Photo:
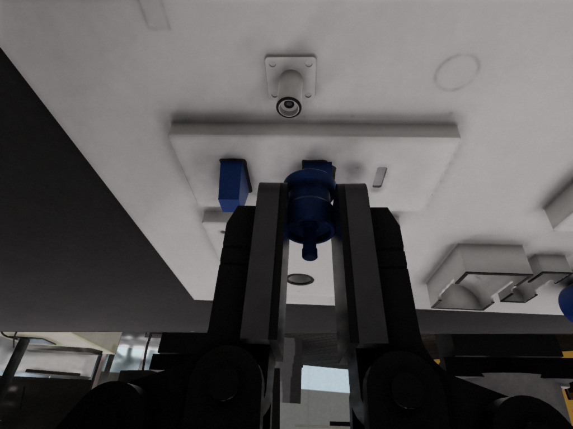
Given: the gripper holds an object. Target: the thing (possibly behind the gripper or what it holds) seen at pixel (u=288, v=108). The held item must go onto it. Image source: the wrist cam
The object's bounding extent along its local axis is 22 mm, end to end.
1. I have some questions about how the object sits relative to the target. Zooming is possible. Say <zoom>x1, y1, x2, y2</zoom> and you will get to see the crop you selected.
<zoom>160, 70, 430, 340</zoom>
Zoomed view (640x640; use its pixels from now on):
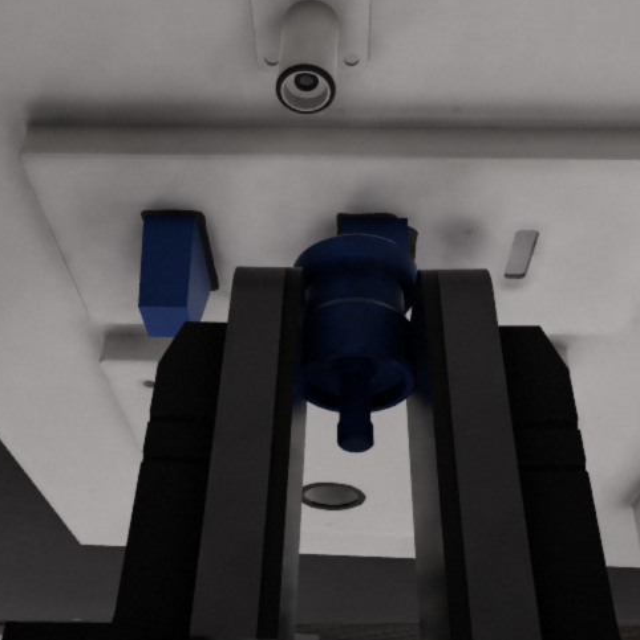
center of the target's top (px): (305, 91)
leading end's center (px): (354, 273)
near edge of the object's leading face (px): (358, 230)
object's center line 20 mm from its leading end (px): (354, 427)
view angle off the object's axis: 51°
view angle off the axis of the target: 39°
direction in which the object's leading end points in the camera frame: [0.04, -0.83, 0.56]
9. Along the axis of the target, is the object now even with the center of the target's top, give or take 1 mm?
no
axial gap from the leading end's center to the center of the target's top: 33.1 mm
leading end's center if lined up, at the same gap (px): (291, 277)
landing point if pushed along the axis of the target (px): (358, 85)
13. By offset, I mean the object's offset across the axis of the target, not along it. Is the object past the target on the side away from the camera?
No
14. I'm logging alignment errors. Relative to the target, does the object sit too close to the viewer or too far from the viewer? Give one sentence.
It sits too close to the viewer.
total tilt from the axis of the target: 1°
